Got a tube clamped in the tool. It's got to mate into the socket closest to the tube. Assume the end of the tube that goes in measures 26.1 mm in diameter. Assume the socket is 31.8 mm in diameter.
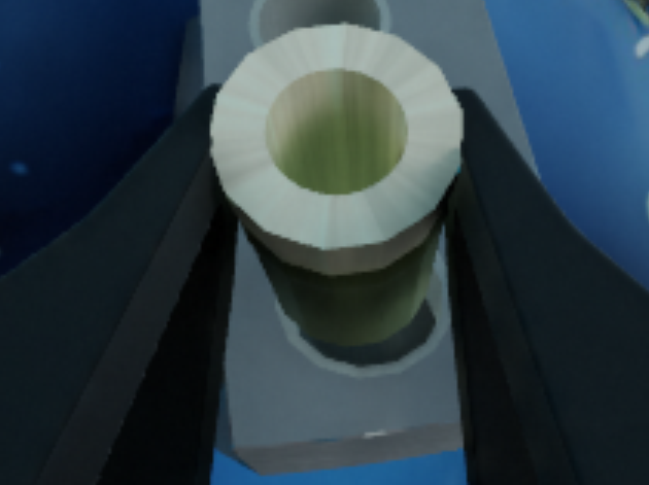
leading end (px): (350, 275)
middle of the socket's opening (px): (365, 295)
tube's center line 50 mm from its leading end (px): (339, 175)
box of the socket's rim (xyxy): [286, 229, 442, 366]
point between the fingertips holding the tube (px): (341, 121)
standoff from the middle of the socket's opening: 34.3 mm
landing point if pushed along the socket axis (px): (356, 328)
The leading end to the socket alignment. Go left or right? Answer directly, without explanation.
right
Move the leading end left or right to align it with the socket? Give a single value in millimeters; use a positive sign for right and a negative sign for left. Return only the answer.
2.3
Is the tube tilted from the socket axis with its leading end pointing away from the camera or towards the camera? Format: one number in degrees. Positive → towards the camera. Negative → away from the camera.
-5
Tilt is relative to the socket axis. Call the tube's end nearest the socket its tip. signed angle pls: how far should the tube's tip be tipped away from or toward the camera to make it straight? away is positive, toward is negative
-5°
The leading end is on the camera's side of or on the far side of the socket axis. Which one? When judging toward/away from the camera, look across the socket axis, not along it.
camera's side
